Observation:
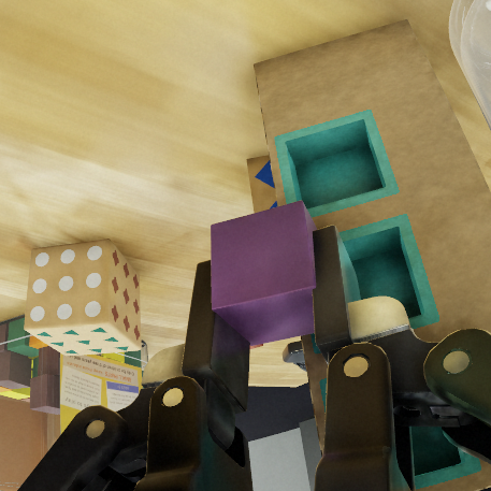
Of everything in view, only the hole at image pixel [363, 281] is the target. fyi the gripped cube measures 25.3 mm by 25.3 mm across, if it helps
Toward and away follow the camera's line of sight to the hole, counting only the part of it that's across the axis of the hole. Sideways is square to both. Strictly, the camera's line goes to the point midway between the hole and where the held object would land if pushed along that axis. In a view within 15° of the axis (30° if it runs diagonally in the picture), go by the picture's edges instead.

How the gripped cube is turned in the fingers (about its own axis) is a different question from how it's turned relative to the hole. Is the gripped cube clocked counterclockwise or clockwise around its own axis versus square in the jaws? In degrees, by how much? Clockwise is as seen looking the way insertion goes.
clockwise, 1.4°
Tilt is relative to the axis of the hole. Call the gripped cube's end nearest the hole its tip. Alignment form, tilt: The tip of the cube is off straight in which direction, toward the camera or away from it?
The tip is off straight by 7.1° toward the camera.
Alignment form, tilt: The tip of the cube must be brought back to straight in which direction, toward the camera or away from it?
The tip must be brought back 7.1° away from the camera.
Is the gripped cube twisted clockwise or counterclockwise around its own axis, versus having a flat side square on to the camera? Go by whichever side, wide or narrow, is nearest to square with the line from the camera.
clockwise
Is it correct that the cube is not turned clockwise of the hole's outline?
No
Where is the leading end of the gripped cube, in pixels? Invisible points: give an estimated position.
(290, 297)
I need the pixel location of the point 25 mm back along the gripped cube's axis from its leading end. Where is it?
(259, 254)
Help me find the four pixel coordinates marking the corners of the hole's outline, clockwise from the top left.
(306, 251), (398, 225), (425, 313), (324, 340)
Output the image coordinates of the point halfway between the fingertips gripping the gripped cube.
(278, 272)
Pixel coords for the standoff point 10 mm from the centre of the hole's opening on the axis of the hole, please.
(359, 268)
